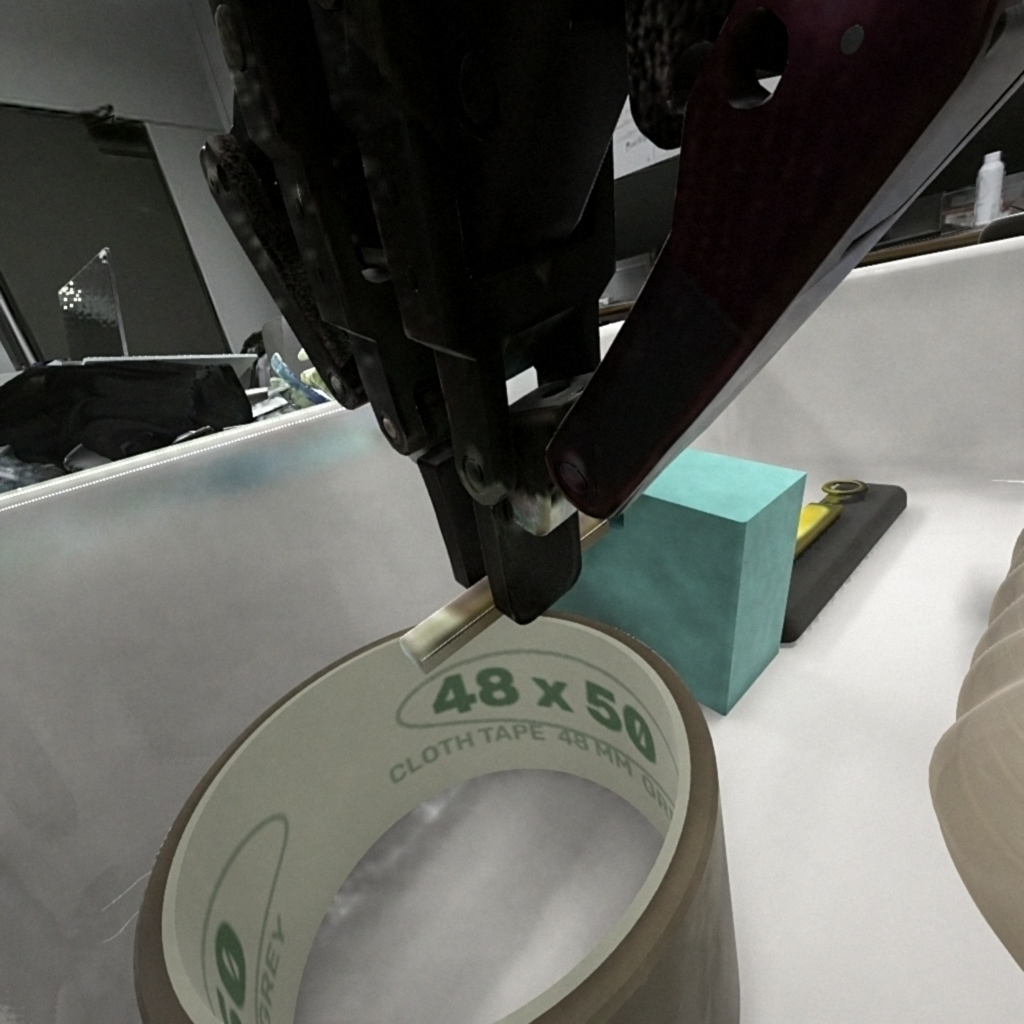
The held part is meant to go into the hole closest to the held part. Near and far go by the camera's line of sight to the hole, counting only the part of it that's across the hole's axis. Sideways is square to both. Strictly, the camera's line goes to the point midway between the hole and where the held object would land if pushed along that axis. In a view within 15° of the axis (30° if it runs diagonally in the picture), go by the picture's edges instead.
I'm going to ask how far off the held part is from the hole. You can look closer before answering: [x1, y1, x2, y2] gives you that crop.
[550, 460, 650, 560]
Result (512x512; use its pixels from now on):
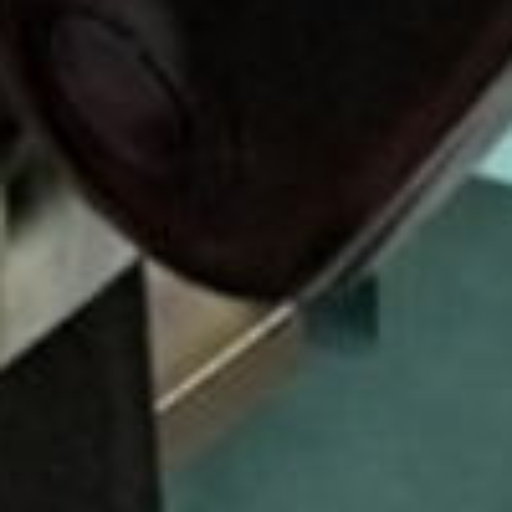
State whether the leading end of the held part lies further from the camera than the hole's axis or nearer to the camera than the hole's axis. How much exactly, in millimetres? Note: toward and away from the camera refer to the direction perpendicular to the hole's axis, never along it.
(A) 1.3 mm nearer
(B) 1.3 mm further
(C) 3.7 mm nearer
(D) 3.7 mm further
A
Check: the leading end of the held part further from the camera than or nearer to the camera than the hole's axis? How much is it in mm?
Nearer, 1.3 mm
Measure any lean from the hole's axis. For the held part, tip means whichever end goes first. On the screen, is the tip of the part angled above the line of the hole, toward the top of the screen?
Yes
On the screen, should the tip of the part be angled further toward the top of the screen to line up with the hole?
No
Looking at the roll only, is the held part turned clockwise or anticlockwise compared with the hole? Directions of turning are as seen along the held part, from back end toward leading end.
Clockwise
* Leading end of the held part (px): (236, 303)
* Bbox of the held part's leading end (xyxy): [169, 228, 308, 378]
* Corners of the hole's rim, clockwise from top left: (219, 210), (377, 261), (378, 368), (223, 312)
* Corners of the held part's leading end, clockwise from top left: (170, 228), (308, 305), (303, 378), (169, 300)
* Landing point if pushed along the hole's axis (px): (303, 263)
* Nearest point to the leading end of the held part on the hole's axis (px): (231, 328)
